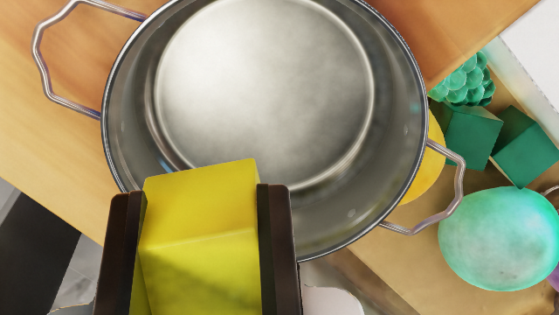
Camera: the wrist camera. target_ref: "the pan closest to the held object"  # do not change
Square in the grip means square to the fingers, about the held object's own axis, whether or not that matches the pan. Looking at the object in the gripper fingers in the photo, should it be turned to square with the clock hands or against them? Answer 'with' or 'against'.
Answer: with
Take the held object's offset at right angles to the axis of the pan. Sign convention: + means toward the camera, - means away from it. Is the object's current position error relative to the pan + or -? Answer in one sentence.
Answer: The error is -.
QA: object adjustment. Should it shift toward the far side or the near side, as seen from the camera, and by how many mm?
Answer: Near side, 7 mm
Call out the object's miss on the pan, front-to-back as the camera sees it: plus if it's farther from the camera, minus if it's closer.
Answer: +7 mm
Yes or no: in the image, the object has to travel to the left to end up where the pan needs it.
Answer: No
